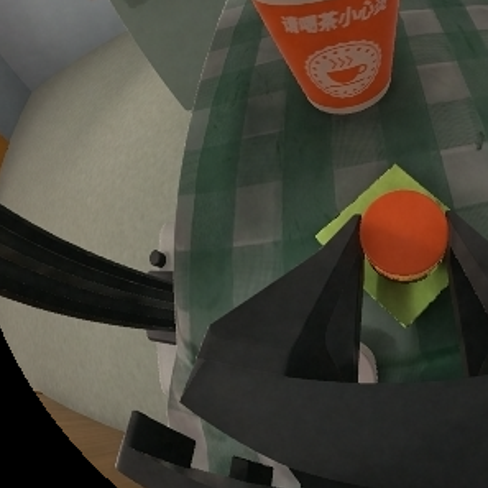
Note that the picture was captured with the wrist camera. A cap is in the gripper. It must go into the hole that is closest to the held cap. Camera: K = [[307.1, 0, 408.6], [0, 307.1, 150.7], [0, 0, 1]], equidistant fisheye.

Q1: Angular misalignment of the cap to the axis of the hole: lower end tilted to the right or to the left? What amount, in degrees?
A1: 0°

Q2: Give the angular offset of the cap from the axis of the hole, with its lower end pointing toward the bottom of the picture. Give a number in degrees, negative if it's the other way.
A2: -3
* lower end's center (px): (404, 239)
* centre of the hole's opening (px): (404, 243)
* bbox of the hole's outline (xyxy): [364, 205, 445, 283]
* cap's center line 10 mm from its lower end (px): (404, 234)
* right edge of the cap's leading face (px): (445, 239)
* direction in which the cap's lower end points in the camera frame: [-0.01, 0.47, 0.88]

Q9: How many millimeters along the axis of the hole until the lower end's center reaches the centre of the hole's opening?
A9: Unclear when looking along the axis: roughly 3 to 18 mm. A side view would help.
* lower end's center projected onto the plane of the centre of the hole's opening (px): (404, 244)
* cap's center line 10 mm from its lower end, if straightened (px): (404, 233)
